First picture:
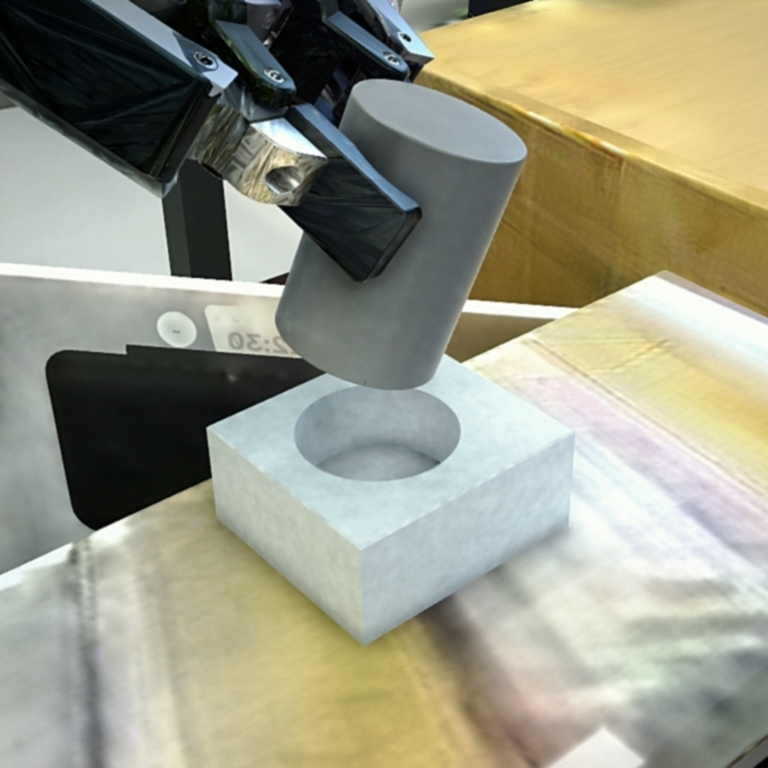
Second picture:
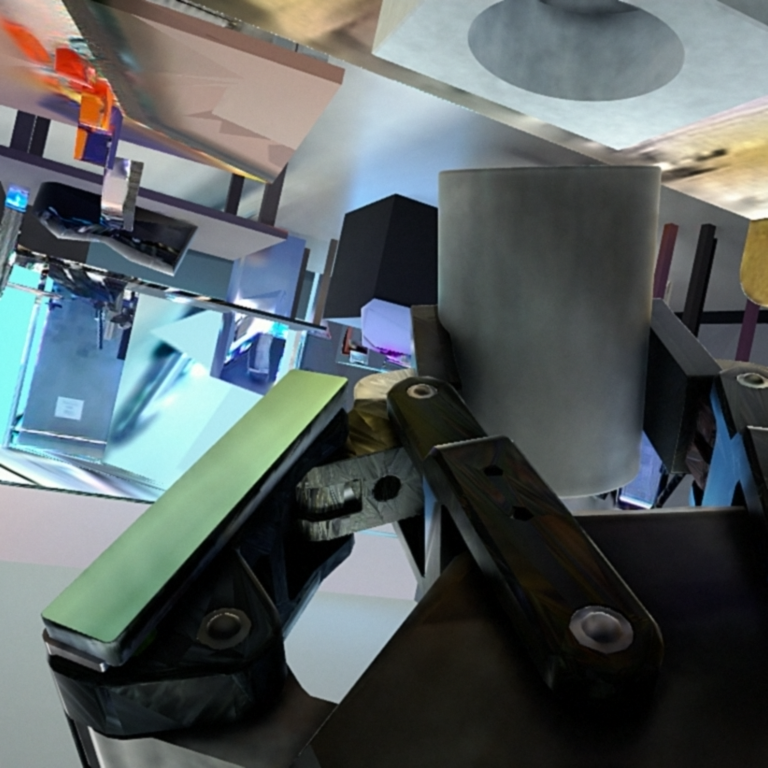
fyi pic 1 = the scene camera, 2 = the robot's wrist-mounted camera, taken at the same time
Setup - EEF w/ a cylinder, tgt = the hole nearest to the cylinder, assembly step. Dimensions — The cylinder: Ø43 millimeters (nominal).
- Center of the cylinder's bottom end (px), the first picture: (356, 342)
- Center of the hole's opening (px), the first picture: (377, 430)
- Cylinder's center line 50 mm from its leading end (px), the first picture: (424, 163)
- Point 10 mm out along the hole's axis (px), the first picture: (376, 398)
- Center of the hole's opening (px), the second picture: (572, 53)
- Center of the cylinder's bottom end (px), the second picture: (546, 168)
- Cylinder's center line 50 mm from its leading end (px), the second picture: (538, 410)
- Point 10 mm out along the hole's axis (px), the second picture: (562, 100)
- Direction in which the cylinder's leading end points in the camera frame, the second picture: [-0.02, -0.97, -0.25]
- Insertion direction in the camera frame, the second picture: [0.21, -0.98, 0.02]
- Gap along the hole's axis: 26.2 mm
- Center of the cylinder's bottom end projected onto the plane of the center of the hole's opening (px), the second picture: (573, 41)
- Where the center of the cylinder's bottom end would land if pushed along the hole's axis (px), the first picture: (359, 426)
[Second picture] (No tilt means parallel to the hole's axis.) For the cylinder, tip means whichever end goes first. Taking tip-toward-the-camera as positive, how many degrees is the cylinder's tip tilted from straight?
18 degrees
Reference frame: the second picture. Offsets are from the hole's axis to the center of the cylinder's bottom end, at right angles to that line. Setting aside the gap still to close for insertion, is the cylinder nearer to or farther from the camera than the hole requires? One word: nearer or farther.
nearer
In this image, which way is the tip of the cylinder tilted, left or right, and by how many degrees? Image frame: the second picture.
Left, 10 degrees
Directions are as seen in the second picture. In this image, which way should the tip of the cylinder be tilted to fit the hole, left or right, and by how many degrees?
Right, 10 degrees
